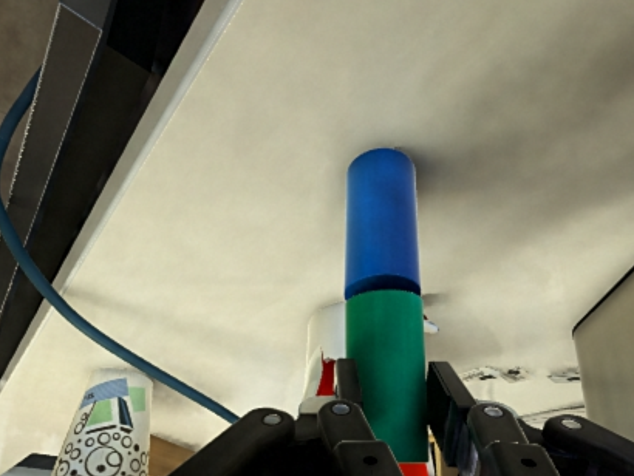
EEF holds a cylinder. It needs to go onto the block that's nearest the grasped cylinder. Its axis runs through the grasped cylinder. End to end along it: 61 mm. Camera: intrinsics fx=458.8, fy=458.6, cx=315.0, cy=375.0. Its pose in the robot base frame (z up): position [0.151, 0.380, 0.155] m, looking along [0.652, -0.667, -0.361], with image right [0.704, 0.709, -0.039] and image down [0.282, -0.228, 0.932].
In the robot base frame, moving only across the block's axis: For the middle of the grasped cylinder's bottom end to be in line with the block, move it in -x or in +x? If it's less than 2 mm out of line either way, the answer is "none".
none
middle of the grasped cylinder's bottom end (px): (383, 303)
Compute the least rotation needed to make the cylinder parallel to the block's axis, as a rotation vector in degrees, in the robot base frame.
[-6, -9, 0]
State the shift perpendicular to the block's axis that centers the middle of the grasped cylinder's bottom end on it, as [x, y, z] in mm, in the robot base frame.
[-0.7, -0.1, 0.0]
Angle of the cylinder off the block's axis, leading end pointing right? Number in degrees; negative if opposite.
-0.5
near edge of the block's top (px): (381, 274)
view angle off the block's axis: 59.0°
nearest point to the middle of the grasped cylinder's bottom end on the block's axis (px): (382, 302)
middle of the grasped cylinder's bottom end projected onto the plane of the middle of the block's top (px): (383, 296)
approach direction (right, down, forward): [0.04, -0.93, 0.36]
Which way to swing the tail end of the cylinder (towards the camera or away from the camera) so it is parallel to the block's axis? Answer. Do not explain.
towards
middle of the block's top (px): (382, 296)
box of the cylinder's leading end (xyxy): [345, 288, 422, 315]
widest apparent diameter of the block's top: 77 px
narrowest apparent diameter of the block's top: 40 px
